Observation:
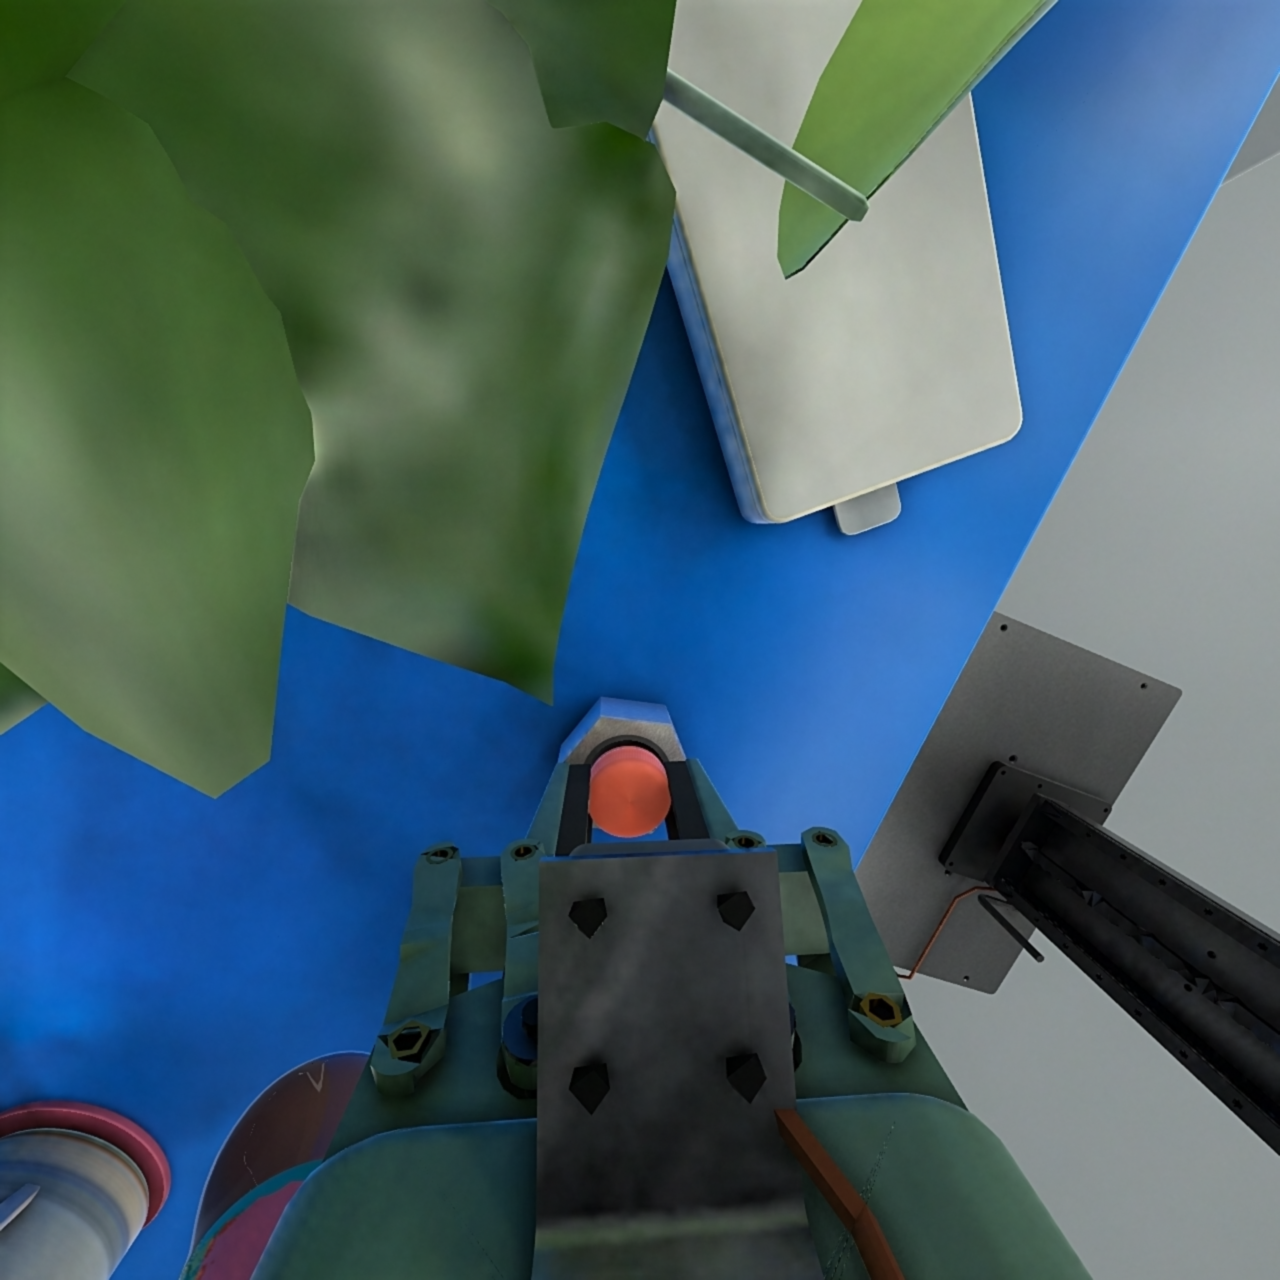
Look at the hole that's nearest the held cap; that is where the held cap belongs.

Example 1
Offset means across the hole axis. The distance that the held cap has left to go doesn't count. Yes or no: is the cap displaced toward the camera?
Yes

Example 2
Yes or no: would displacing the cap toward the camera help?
No

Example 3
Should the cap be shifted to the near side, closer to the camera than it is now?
No
